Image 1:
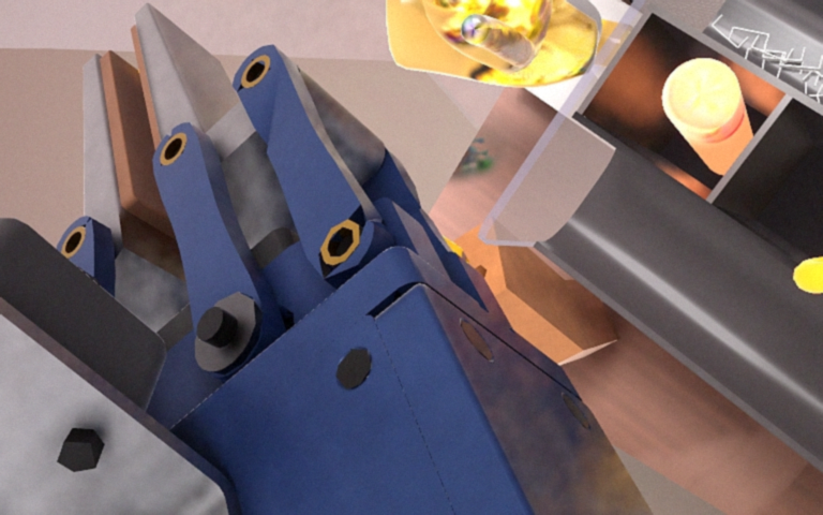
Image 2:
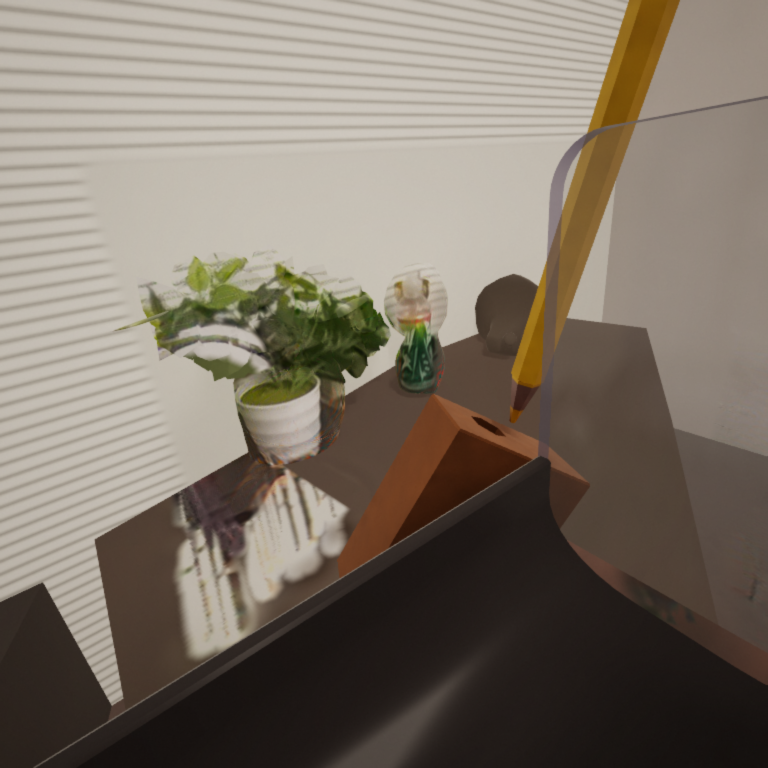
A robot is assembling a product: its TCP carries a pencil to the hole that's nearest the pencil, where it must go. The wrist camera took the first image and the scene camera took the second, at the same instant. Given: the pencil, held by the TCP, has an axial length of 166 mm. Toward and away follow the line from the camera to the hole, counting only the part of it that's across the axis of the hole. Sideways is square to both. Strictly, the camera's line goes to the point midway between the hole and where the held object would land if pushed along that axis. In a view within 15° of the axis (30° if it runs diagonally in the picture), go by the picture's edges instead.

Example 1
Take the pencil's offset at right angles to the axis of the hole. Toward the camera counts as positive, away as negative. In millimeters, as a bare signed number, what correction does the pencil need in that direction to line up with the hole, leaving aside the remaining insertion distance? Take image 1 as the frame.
5.8

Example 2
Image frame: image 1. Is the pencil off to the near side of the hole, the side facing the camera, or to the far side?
far

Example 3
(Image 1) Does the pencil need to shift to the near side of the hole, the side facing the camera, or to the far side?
near

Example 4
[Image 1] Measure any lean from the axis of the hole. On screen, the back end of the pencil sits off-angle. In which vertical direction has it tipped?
Down

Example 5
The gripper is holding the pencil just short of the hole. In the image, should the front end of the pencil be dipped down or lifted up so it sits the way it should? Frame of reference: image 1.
down

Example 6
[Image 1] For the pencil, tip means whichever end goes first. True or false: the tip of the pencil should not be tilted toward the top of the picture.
True

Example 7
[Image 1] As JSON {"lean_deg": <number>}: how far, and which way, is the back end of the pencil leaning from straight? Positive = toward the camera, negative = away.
{"lean_deg": 21}

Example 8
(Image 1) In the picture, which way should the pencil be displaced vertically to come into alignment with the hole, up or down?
Down
